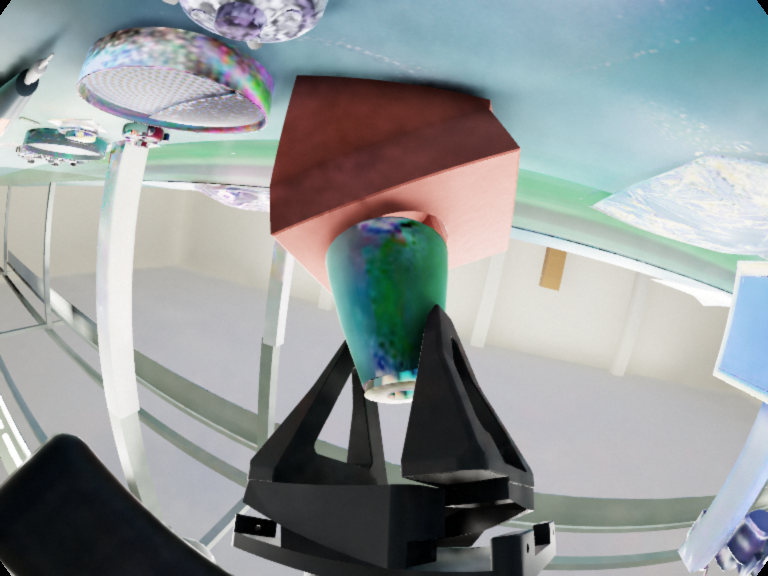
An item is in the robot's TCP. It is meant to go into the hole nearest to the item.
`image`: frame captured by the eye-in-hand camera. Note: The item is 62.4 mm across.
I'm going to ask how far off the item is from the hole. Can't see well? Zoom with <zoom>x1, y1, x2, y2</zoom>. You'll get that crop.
<zoom>250, 140, 630, 520</zoom>
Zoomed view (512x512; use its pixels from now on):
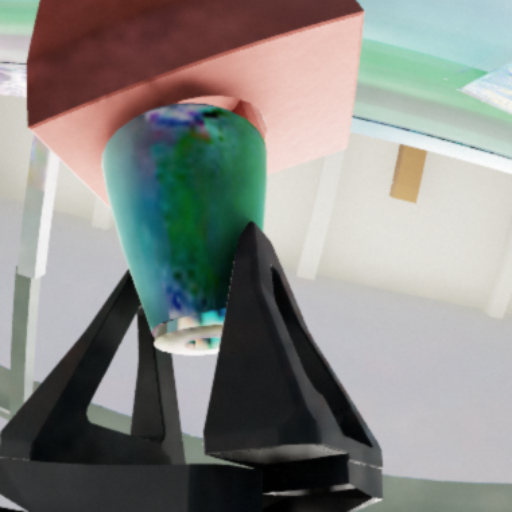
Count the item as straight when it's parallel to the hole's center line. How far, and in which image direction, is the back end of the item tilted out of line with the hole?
8° to the left
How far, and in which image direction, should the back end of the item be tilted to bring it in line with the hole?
8° to the right
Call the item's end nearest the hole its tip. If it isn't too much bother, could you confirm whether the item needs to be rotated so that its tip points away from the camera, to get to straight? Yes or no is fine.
No
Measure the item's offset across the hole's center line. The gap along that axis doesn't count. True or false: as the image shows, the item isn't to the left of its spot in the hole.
False
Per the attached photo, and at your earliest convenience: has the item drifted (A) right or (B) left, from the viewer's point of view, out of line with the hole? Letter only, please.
B
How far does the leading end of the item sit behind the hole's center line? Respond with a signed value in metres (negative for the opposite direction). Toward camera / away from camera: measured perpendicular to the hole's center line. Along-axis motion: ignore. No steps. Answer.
-0.0092
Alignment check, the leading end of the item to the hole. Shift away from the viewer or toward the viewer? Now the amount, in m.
0.0092 m away
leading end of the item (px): [183, 156]
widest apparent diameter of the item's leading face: 154 px
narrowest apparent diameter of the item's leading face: 99 px
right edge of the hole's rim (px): [267, 127]
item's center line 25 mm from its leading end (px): [188, 211]
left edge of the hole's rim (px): [117, 170]
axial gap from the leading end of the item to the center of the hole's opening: 0.0083 m
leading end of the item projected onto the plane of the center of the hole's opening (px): [178, 139]
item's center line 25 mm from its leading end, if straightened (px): [200, 214]
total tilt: 12°
